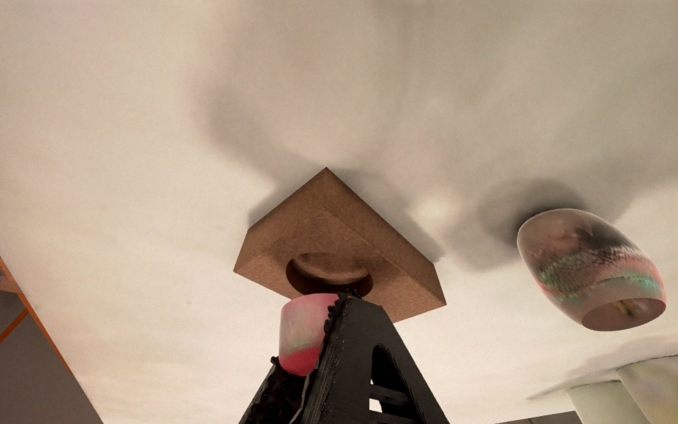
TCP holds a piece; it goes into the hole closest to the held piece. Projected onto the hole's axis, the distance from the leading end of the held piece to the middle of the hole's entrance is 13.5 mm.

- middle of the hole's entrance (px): (329, 280)
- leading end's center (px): (327, 316)
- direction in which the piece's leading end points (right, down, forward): [-0.13, -0.68, 0.72]
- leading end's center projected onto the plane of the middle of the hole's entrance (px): (329, 281)
